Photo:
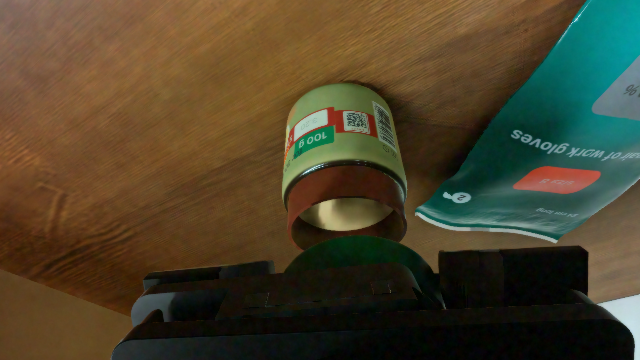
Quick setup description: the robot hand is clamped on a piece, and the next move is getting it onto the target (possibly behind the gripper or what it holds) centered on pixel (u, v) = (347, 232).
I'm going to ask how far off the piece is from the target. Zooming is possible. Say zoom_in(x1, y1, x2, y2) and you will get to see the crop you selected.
zoom_in(170, 60, 470, 360)
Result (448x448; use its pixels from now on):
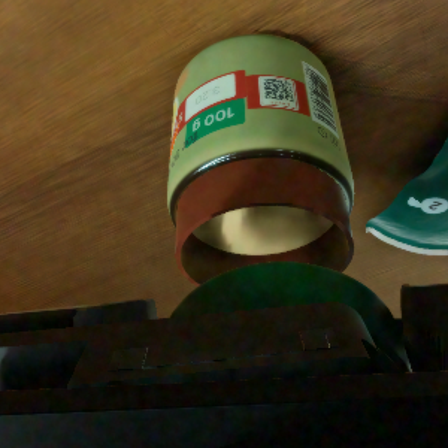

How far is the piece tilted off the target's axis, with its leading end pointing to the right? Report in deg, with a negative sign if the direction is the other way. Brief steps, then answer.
Leading end at [280, 356]
10 mm back along its center line: [281, 384]
If it were straight, that would be at [283, 391]
The difference has a component of 0.8 px to the left
At about 3.77 px/mm, that's 0.8 / 3.77 = 0.2 mm
Its rear end leans asin(0.2 / 10) = 1° that way, so its leading end points to the right
=> 1

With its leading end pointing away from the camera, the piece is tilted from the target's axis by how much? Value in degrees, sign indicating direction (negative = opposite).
20

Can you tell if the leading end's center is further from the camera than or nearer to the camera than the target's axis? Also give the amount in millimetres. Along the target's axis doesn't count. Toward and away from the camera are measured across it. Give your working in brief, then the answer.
Leading end at [280, 356], target at [264, 257]
Gap along the axis ≈ 39.8 mm
Pushed straight on, it lands at [270, 238]
Its miss has a component of 18.2 px nearer to the camera
Scale that way ≈ 1.72 px/mm
Offset = 18.2 / 1.72 = 10.6 mm
=> Nearer, 10.6 mm
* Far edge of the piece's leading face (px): [284, 435]
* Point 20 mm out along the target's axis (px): [268, 311]
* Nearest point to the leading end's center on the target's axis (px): [272, 372]
